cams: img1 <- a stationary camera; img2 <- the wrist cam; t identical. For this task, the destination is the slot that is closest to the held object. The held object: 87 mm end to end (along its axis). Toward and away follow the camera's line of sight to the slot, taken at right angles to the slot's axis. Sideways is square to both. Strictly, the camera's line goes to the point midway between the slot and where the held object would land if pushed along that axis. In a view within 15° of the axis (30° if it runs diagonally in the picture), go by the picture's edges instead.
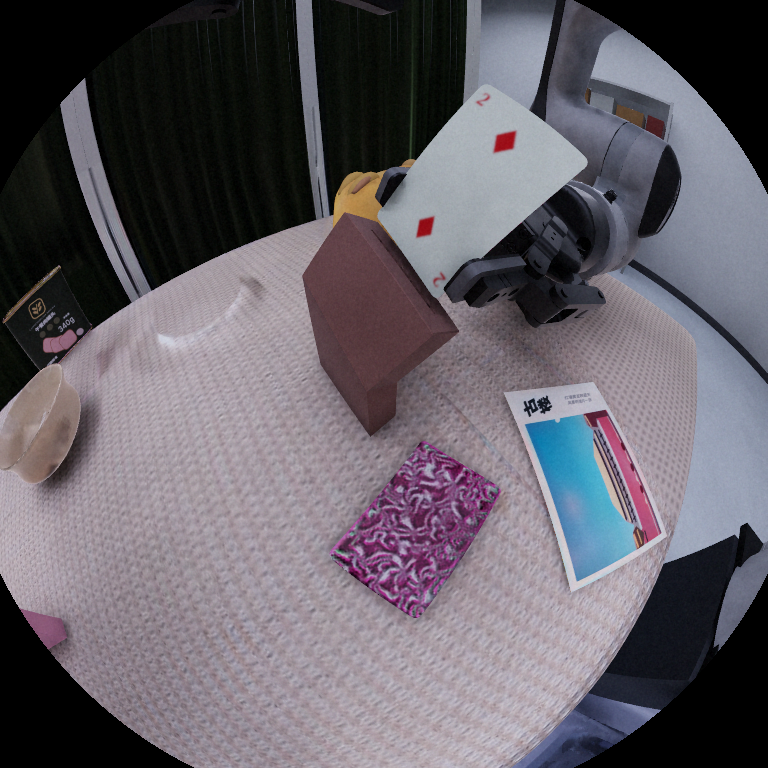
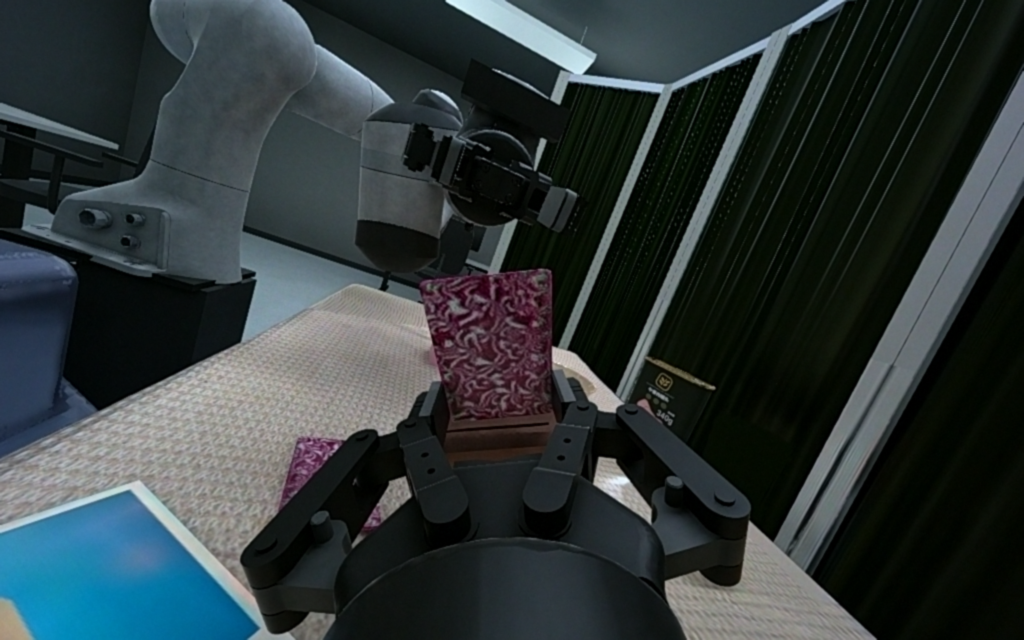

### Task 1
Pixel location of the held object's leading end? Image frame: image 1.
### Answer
(403, 253)
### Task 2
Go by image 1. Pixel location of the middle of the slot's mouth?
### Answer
(400, 267)
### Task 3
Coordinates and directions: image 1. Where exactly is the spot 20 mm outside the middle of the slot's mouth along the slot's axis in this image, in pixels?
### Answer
(428, 238)
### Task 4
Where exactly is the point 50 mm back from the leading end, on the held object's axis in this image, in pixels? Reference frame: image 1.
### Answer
(474, 175)
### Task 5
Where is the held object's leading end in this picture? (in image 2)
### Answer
(502, 417)
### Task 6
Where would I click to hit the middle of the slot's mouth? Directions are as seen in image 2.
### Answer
(497, 427)
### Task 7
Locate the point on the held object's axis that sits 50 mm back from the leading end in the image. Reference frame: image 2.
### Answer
(493, 345)
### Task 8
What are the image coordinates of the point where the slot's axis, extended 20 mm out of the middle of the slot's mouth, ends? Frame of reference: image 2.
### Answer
(496, 405)
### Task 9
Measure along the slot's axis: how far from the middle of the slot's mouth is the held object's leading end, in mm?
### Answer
6.4 mm
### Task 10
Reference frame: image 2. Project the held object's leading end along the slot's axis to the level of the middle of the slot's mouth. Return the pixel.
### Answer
(502, 424)
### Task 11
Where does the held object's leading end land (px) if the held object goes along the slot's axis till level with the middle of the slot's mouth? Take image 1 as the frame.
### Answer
(395, 262)
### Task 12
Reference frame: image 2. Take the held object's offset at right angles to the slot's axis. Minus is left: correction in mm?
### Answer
-2.7 mm
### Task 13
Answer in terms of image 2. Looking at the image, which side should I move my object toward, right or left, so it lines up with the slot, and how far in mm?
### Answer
Left, 2.7 mm
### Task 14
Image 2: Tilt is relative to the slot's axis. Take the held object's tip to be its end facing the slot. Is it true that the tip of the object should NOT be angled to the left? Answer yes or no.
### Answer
no
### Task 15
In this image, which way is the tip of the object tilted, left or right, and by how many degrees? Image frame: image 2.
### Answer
Right, 2.5 degrees
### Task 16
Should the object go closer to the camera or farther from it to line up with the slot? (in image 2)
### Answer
Closer
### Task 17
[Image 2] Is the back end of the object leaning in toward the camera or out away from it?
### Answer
away
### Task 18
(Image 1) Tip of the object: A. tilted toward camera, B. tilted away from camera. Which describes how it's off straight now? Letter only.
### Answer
B
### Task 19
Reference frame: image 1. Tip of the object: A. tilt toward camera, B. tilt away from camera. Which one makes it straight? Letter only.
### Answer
A
